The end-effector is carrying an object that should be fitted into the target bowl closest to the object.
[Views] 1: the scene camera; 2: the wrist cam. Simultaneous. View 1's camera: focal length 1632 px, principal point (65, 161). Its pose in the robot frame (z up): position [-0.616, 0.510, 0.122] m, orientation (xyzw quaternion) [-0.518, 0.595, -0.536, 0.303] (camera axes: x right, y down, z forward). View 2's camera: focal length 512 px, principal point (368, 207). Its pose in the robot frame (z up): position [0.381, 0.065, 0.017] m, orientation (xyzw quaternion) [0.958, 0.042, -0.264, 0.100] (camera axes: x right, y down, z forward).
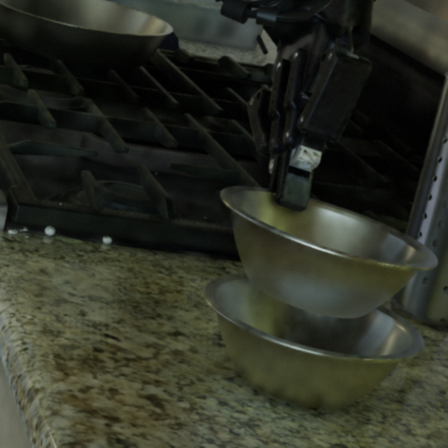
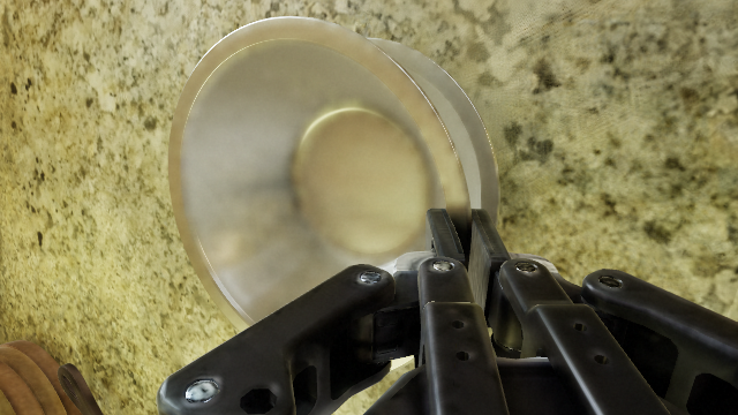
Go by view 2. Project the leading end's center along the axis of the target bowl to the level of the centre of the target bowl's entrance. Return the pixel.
(369, 182)

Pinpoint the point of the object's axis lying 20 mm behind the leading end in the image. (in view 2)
(335, 195)

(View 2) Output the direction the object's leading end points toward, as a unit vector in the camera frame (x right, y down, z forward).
[0.51, -0.25, 0.82]

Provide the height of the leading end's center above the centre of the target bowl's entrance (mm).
8

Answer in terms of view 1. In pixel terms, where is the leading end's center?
(305, 296)

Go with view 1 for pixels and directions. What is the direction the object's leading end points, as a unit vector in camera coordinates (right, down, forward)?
[-0.27, 0.94, 0.21]

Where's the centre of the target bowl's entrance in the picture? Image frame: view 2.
(354, 189)

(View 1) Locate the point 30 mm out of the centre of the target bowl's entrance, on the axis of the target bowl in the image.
(324, 269)

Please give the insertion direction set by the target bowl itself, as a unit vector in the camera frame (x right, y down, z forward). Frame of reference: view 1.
[-0.19, 0.95, 0.24]

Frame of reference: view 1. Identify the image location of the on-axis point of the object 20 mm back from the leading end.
(314, 267)

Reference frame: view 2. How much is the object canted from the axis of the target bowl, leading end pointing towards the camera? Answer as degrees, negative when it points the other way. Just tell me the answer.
1

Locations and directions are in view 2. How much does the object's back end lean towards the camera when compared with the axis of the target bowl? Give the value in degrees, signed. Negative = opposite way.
-1

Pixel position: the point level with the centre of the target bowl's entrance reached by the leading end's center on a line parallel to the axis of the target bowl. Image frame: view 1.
(302, 308)

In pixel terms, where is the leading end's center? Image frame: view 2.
(359, 185)

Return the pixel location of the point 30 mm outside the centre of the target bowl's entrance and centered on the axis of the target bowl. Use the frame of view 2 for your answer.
(317, 199)

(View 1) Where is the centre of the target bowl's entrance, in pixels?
(313, 314)

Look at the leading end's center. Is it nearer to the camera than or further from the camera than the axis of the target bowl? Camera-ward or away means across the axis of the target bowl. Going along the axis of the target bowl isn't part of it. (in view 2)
nearer

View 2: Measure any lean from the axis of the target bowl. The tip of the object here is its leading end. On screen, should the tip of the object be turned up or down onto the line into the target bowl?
down

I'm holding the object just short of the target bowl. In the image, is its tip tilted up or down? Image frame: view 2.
Up
